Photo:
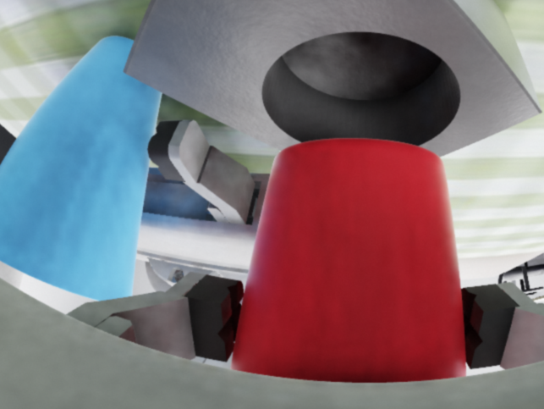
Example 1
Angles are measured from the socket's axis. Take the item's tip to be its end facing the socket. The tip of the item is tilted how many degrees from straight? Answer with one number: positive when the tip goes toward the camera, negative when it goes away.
+13°

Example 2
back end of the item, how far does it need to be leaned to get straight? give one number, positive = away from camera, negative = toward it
-13°

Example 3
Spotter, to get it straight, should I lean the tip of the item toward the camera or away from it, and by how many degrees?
Away from the camera, 13°

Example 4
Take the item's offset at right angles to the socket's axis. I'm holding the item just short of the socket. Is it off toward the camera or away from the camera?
It's off away from the camera.

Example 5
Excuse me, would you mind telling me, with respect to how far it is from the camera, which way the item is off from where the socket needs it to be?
Too far from the camera
